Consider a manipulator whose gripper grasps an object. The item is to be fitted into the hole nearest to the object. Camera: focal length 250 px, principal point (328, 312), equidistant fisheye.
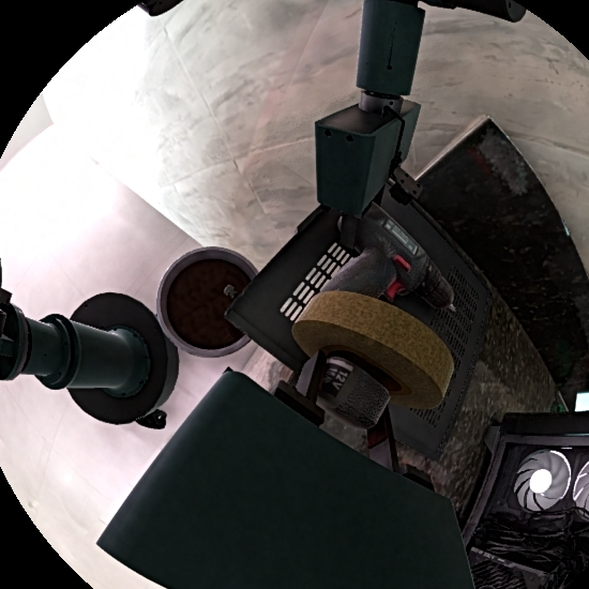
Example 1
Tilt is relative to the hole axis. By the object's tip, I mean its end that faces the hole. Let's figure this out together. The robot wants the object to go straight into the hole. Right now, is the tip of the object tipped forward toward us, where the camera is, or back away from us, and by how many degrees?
Back away from us, 2 degrees.
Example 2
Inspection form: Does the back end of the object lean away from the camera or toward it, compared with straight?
The back end leans 2° toward the camera.
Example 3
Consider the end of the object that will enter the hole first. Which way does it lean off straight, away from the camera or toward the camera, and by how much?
Away from the camera, 2°
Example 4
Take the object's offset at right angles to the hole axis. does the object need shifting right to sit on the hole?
yes
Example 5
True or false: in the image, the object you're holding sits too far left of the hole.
True
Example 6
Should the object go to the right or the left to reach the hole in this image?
The right
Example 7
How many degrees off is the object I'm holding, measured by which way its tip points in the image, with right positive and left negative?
3°
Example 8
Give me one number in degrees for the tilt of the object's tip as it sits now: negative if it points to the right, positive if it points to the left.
-3°
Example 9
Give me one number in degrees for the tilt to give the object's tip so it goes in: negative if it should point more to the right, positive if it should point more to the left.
+3°
